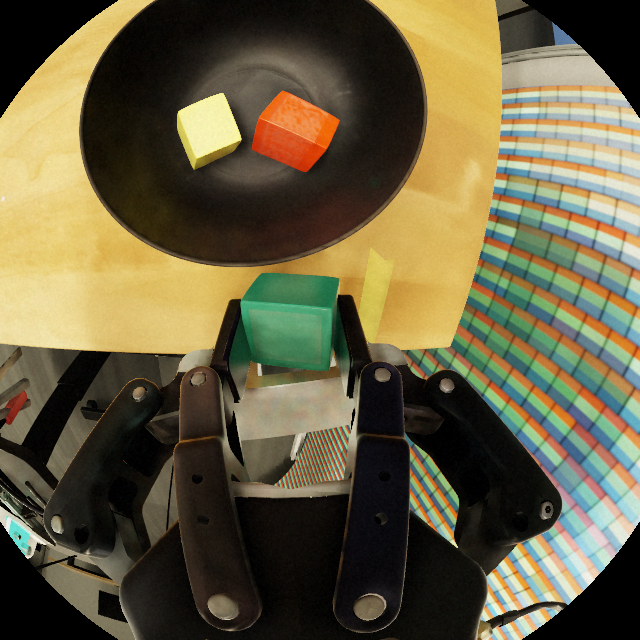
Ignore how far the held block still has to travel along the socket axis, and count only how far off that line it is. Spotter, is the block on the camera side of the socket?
Yes
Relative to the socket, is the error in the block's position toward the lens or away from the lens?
Toward the lens
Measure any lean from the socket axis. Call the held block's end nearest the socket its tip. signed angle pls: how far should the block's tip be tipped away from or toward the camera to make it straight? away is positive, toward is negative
-10°
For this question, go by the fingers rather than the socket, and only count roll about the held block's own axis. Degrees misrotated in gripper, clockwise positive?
+10°
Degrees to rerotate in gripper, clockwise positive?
-10°
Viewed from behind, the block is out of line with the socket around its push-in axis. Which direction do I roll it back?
Counterclockwise
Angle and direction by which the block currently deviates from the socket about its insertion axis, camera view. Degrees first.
19° clockwise
